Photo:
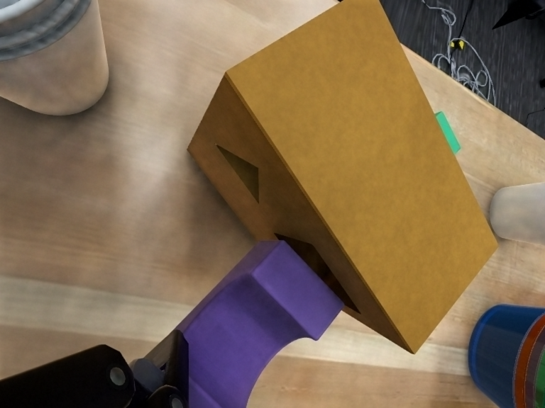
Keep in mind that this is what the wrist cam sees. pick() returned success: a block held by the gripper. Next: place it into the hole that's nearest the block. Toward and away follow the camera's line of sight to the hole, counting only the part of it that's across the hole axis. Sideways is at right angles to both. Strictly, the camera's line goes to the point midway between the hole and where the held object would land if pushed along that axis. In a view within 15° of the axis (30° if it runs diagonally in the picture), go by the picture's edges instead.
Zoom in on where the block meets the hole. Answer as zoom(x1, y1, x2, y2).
zoom(120, 118, 410, 408)
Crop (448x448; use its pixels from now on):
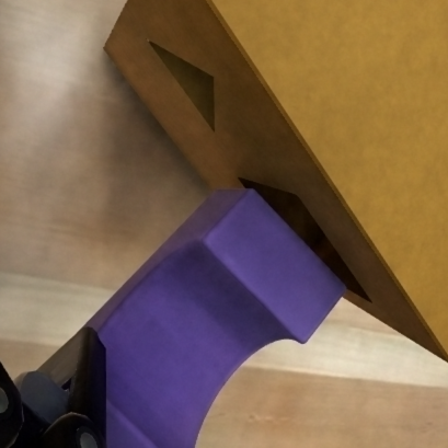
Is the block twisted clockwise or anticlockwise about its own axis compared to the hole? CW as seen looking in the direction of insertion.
anticlockwise
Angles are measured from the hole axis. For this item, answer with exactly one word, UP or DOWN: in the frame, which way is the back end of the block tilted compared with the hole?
DOWN
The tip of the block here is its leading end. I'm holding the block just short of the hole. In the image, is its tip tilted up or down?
Up
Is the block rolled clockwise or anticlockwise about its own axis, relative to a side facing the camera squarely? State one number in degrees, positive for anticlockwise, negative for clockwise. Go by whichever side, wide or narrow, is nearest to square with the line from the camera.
-19
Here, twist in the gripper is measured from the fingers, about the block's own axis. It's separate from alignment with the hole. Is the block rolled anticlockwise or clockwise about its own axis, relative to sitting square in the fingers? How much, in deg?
anticlockwise, 9°
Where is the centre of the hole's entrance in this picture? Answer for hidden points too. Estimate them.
(297, 233)
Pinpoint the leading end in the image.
(275, 231)
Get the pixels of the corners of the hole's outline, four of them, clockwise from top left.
(236, 176), (297, 194), (374, 304), (298, 260)
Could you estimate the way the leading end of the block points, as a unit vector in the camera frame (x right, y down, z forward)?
[0.68, -0.68, 0.29]
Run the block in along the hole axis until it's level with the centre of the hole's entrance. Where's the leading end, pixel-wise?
(286, 220)
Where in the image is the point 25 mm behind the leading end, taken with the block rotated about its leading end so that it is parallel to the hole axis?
(212, 291)
